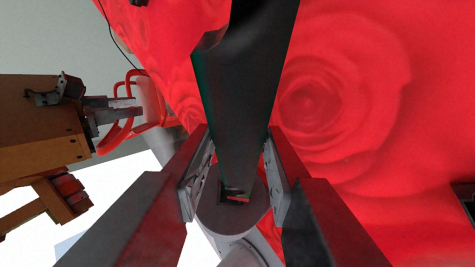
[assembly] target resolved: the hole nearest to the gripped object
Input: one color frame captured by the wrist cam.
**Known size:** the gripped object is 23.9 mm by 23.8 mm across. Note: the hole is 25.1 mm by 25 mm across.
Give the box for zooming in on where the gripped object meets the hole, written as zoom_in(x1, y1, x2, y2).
zoom_in(190, 120, 290, 220)
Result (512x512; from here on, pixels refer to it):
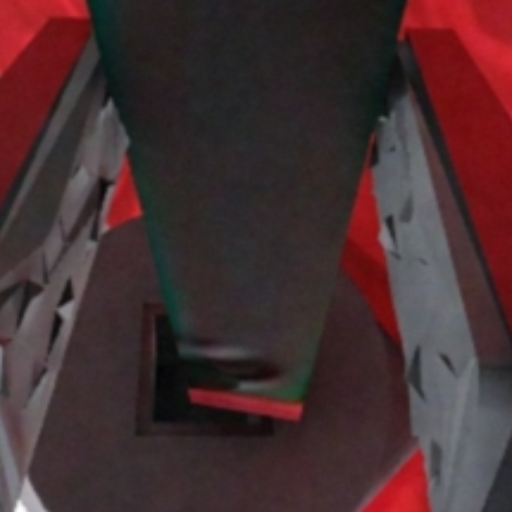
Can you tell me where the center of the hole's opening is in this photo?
(205, 366)
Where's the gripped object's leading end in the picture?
(253, 356)
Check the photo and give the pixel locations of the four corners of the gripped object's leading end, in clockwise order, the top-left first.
(211, 297), (310, 312), (298, 420), (191, 402)
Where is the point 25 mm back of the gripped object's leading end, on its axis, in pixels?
(253, 322)
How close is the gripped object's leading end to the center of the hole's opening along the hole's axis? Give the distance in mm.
7.1 mm
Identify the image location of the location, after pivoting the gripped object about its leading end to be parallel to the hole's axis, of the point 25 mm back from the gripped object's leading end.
(263, 310)
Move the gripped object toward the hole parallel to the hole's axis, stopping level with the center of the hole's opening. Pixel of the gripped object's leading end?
(250, 367)
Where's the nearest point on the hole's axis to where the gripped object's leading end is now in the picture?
(206, 355)
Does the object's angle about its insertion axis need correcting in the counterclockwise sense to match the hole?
Yes.
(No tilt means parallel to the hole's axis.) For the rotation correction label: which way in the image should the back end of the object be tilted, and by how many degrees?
Right, 3.6°
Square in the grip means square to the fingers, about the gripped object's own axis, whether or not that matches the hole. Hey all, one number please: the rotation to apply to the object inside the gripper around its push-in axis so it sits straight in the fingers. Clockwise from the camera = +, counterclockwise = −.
-6.7°
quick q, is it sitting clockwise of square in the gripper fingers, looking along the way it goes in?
yes
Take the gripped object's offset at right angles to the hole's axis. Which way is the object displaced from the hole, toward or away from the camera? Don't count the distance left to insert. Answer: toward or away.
away
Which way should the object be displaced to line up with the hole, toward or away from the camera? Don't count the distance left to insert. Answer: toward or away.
toward
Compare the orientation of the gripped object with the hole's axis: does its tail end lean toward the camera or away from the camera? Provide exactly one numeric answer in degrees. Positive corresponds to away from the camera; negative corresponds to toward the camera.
-6.1
